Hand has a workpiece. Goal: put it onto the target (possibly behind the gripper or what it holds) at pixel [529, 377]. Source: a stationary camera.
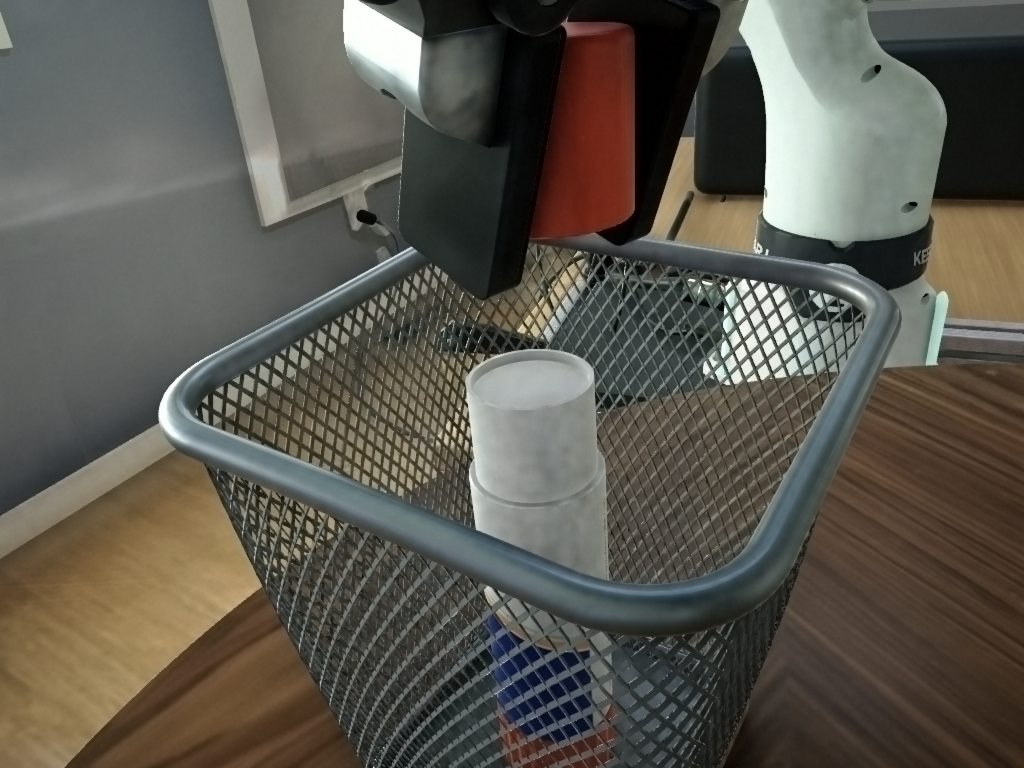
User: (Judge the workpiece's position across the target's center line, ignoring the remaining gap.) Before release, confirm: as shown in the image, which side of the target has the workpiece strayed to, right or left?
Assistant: Right
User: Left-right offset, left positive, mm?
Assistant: -5 mm
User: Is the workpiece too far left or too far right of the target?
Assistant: right
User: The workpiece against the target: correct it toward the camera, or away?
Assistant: away
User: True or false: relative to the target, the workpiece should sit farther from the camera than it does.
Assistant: True
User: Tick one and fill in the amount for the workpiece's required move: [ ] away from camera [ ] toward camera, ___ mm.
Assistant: Away from camera, 4 mm
